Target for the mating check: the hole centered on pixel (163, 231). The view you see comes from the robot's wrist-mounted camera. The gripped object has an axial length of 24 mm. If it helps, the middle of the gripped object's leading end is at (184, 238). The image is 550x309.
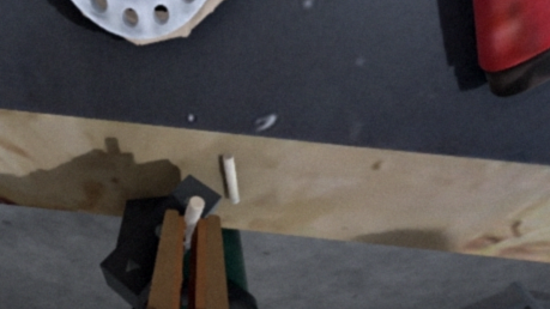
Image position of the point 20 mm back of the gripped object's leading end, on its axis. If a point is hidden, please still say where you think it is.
(194, 208)
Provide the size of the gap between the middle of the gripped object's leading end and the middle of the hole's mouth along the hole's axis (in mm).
0.7 mm
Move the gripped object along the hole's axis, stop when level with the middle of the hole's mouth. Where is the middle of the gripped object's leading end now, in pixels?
(184, 238)
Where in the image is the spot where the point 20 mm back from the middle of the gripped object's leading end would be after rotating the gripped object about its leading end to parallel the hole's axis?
(194, 211)
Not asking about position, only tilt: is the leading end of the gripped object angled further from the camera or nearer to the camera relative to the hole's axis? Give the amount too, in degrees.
Nearer, 2.9°
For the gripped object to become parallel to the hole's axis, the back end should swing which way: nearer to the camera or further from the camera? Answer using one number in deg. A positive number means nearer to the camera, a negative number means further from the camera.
2.9
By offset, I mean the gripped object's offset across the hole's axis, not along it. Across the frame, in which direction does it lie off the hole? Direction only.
right
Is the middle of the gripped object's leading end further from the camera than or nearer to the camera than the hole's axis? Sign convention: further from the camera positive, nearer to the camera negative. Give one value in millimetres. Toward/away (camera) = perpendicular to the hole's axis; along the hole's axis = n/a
-0.8
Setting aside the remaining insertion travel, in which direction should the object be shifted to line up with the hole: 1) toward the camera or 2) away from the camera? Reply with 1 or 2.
2
